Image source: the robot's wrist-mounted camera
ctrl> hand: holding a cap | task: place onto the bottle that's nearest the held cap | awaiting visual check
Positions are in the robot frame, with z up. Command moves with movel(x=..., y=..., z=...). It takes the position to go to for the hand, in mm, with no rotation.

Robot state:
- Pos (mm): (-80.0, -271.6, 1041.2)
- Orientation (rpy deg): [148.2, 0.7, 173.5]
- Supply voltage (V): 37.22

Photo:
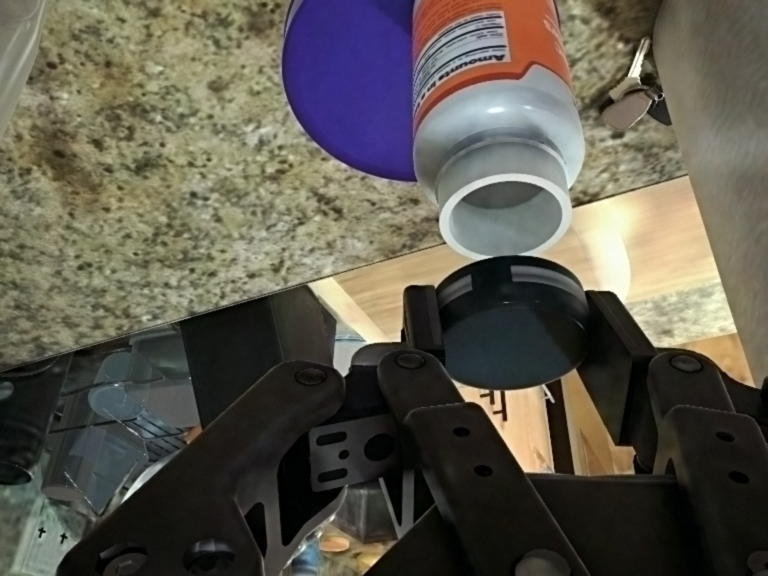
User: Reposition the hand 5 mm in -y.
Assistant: movel(x=-80.0, y=-276.6, z=1041.2)
